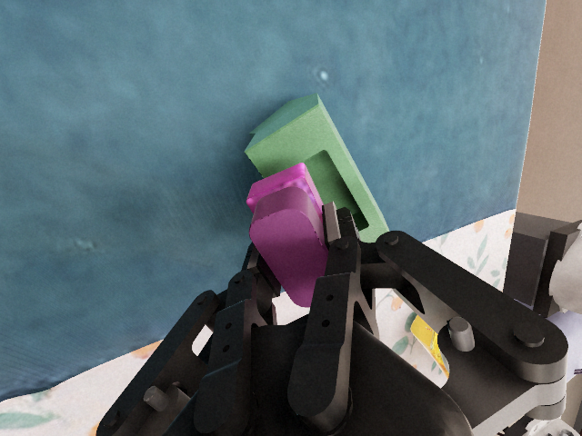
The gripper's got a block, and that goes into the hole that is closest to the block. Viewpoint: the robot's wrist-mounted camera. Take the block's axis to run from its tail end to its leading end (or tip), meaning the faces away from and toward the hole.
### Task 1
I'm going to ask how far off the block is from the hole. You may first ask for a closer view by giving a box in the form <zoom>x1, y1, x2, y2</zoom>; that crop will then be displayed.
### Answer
<zoom>150, 80, 420, 350</zoom>
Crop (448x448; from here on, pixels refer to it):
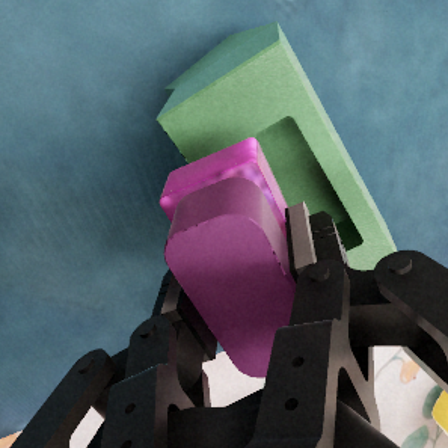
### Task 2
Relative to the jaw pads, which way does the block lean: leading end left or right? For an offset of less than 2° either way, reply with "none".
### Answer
none
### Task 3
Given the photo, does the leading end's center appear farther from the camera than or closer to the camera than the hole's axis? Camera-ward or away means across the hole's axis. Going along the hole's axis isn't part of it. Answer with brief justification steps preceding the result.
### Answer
Leading end at [249, 230], hole at [292, 202]
Gap along the axis ≈ 26.7 mm
Pushed straight in, it lands at [251, 195]
Its miss has a component of 8.2 px closer to the camera
Scale that way ≈ 2.16 px/mm
Offset = 8.2 / 2.16 = 3.8 mm
Answer: closer
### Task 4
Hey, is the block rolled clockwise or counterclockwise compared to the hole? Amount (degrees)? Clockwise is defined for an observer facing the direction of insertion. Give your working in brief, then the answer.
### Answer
Across its leading end, its midline runs from [209, 245] to [292, 214]
Matched to the hole, that would run from [212, 249] to [289, 209]
So it's rolled about 7° clockwise
Answer: clockwise, 7°
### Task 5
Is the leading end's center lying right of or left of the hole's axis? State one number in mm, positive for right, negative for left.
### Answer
-16.6
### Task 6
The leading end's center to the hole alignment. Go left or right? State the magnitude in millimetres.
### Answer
right, 16.6 mm
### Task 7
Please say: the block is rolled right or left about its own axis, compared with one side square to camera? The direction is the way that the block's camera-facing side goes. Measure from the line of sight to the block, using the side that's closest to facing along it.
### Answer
left
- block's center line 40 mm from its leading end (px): [247, 304]
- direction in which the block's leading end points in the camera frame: [0.04, -0.53, 0.85]
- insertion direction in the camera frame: [0.06, -0.52, 0.85]
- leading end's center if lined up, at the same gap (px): [296, 238]
